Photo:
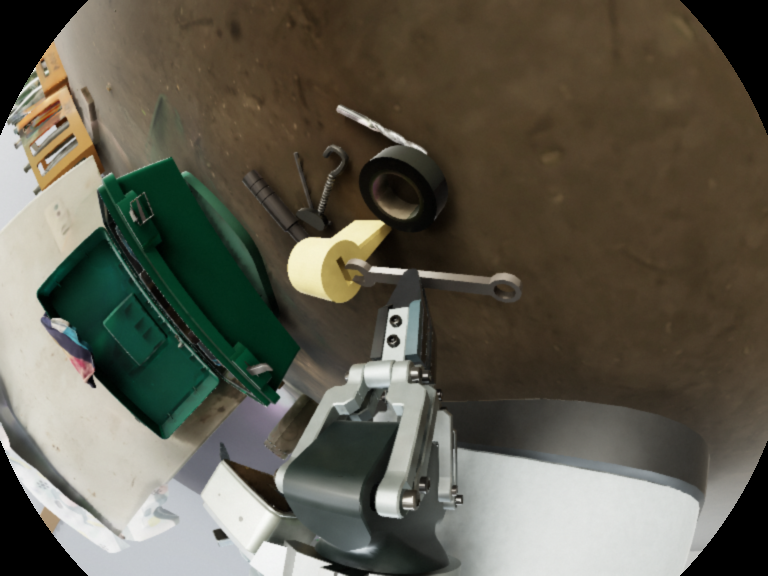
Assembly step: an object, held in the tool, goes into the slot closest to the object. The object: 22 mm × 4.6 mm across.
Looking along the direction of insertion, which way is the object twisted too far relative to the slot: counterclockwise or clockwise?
counterclockwise

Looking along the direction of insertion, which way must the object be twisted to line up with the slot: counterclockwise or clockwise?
clockwise

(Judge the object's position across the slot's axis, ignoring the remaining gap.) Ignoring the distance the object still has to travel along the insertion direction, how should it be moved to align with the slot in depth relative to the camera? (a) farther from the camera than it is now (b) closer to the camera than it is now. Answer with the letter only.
a

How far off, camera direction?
2.1 mm too close to the camera.

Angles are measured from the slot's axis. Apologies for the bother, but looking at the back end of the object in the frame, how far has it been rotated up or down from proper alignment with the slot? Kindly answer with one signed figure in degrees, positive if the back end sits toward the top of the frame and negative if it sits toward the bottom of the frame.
+3.2°

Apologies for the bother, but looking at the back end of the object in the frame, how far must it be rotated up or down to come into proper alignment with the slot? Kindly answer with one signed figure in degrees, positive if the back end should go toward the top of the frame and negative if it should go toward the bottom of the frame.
-3.2°
